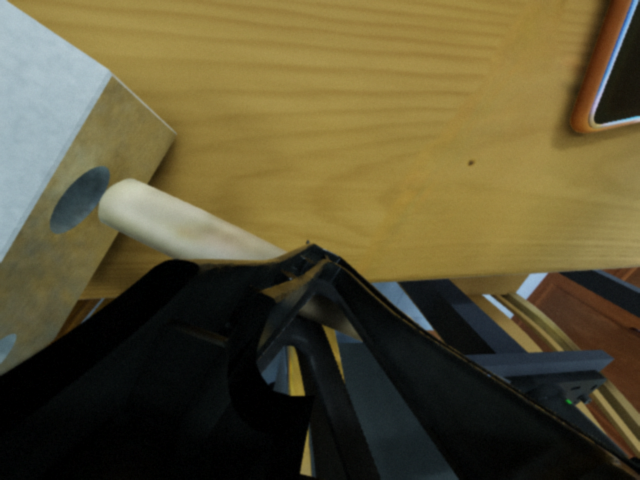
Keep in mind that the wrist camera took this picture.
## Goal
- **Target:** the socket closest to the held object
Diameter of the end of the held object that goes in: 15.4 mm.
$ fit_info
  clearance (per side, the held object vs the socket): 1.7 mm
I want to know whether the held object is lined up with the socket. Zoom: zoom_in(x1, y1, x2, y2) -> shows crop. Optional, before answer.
zoom_in(10, 70, 270, 330)
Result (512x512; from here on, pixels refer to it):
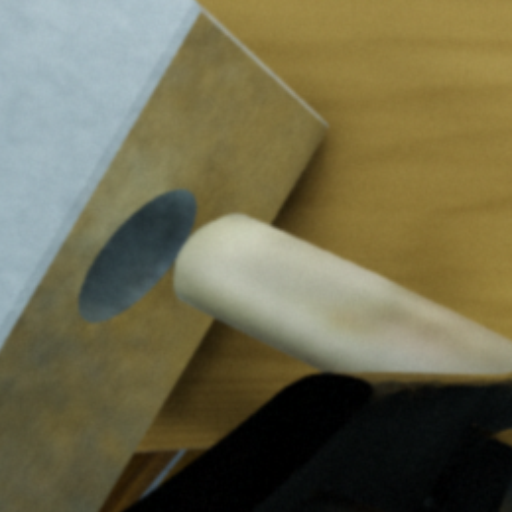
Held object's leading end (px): x=202, y=251
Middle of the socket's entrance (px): x=144, y=255
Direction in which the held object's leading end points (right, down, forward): [-0.85, -0.46, -0.24]
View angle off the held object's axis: 63 degrees
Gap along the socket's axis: 3.9 mm
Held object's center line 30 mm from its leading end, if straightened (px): x=419, y=353
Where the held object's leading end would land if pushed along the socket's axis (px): x=167, y=235
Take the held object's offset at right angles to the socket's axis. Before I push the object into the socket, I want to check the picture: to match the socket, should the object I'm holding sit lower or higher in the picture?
lower
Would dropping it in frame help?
Yes
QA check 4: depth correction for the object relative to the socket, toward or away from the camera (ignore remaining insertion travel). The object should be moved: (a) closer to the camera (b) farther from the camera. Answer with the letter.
a
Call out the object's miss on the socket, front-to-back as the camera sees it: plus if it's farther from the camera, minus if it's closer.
+2.0 mm
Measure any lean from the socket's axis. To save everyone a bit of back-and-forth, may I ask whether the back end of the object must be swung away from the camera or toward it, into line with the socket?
Away
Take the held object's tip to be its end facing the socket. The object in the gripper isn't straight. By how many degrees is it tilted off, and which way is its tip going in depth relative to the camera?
12°, tip away from the camera
